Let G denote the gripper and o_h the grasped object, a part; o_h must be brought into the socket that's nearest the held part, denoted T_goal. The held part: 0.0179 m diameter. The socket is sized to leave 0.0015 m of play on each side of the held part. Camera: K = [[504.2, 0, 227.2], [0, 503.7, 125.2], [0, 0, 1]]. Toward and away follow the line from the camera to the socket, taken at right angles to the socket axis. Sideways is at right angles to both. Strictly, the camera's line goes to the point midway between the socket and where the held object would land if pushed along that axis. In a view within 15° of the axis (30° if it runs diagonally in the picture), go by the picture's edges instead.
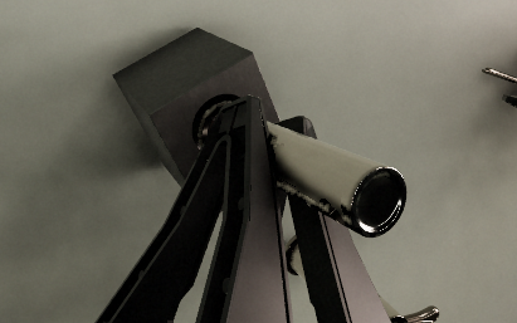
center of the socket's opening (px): [223, 125]
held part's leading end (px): [224, 130]
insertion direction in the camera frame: [-0.42, -0.33, 0.85]
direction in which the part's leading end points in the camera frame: [-0.46, -0.20, 0.86]
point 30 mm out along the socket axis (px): [269, 163]

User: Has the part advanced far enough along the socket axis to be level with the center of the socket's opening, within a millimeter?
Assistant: no
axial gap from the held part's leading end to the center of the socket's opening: 8 mm
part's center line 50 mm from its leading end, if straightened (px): [321, 210]
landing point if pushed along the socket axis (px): [213, 121]
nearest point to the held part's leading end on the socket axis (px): [234, 134]

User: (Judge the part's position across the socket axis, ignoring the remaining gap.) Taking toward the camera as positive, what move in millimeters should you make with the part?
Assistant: -4 mm

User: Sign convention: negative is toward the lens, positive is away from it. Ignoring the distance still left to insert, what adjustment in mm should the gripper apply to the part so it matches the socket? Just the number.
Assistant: 4

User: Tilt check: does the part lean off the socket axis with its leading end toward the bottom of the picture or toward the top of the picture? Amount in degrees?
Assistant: down, 7°

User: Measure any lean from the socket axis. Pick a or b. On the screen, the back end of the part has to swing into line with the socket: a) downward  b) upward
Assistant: a
